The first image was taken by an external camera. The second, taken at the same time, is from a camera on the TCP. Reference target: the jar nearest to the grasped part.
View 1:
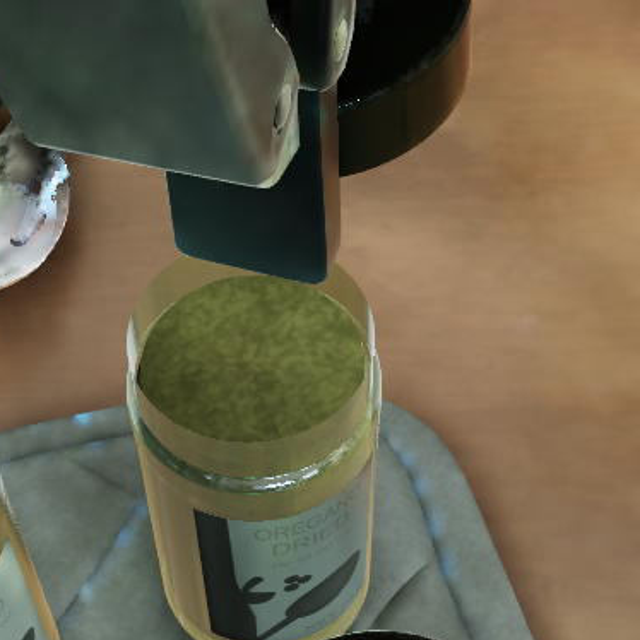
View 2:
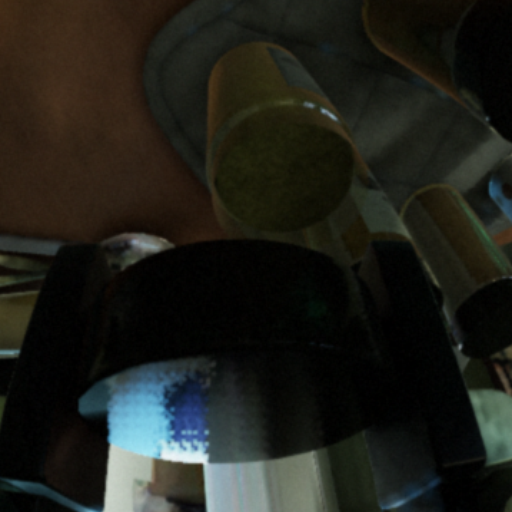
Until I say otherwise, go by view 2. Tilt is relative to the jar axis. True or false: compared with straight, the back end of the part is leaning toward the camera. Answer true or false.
false
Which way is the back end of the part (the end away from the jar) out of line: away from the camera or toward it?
Away from the camera
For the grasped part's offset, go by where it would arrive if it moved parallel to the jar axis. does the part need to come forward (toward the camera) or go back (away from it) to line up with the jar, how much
back, 8.0 mm
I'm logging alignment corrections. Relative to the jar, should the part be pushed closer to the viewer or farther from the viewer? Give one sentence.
It should be pushed farther from the viewer.
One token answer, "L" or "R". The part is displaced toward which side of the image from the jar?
L
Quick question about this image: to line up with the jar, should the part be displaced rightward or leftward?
It should be displaced rightward.
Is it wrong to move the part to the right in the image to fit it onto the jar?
No
